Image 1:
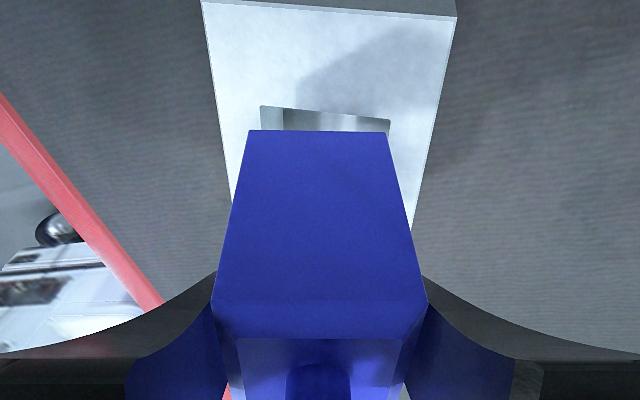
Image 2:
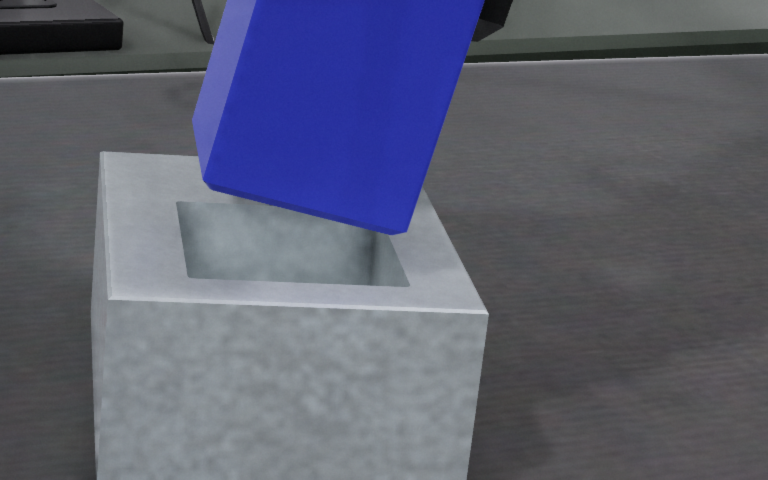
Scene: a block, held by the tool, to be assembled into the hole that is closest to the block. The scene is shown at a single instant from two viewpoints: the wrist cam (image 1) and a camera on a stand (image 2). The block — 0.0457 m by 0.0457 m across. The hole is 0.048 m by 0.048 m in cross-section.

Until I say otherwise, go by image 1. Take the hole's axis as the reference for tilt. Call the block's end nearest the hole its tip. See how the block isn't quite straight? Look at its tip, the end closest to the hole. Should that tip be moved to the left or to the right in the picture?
Right
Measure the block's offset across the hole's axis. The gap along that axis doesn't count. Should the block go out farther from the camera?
Yes
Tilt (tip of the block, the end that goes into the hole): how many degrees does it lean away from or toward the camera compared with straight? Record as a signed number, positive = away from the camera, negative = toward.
3°
